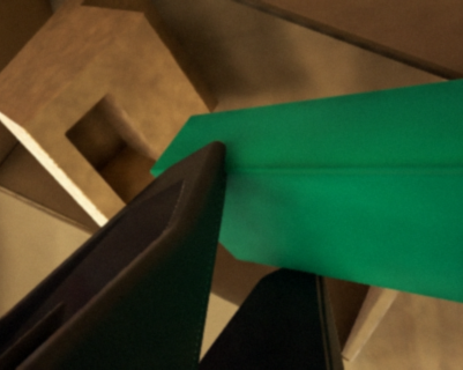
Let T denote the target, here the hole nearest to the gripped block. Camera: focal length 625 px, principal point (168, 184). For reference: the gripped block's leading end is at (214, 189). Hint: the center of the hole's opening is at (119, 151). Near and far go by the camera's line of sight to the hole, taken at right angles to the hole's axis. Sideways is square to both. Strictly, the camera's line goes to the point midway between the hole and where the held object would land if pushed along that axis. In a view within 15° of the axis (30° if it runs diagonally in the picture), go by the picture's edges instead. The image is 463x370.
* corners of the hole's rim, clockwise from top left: (63, 134), (109, 91), (168, 166), (128, 207)
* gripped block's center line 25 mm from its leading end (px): (301, 193)
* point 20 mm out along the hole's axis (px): (151, 169)
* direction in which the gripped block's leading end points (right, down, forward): [-0.53, -0.02, 0.85]
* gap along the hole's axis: 57 mm
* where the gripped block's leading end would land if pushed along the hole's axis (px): (102, 130)
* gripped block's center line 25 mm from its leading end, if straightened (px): (294, 231)

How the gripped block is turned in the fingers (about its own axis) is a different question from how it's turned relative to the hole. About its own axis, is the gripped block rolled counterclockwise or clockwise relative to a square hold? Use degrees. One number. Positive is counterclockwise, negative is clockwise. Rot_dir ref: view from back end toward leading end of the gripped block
3

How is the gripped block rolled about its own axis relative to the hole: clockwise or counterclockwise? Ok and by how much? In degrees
3° counterclockwise

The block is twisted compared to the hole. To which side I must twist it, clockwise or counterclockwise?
Clockwise

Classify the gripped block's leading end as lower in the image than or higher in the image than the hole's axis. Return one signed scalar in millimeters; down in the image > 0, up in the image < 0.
-3

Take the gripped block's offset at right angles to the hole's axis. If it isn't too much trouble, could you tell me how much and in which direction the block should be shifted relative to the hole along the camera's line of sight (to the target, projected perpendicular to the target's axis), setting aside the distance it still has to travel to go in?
8 mm away from the camera

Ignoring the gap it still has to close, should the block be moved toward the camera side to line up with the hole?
No
